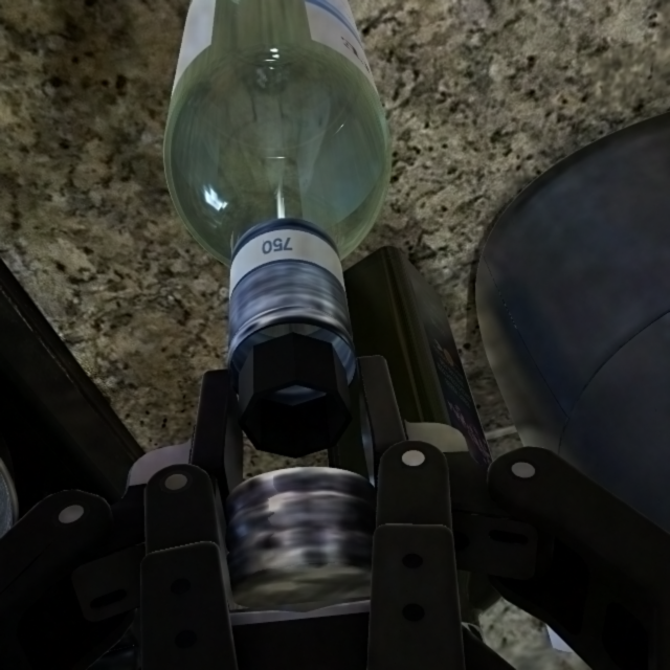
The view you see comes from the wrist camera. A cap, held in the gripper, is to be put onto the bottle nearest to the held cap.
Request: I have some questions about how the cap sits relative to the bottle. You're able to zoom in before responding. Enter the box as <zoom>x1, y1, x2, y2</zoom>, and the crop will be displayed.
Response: <zoom>100, 320, 430, 650</zoom>
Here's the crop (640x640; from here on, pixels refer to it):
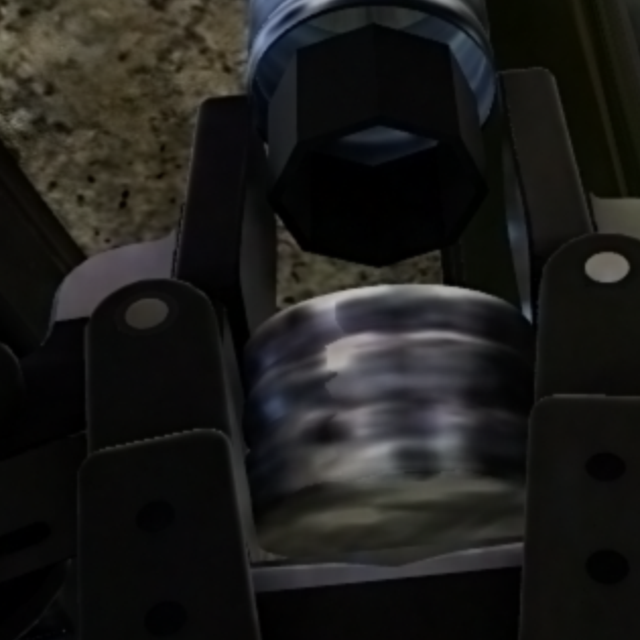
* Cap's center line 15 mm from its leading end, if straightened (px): [398, 474]
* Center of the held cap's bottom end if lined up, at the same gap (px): [388, 328]
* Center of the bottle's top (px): [379, 195]
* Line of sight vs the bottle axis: 47 deg
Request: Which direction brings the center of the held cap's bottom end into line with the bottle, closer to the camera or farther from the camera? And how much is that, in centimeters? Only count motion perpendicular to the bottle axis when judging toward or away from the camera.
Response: Closer, 0.25 cm
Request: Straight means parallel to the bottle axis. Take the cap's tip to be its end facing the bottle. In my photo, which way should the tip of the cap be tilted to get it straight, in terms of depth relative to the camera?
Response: Away from the camera
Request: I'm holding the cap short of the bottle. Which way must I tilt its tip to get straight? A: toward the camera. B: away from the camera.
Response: B
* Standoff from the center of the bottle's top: 1.81 cm
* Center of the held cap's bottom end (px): [389, 343]
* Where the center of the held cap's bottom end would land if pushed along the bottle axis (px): [381, 210]
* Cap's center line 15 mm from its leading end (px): [399, 492]
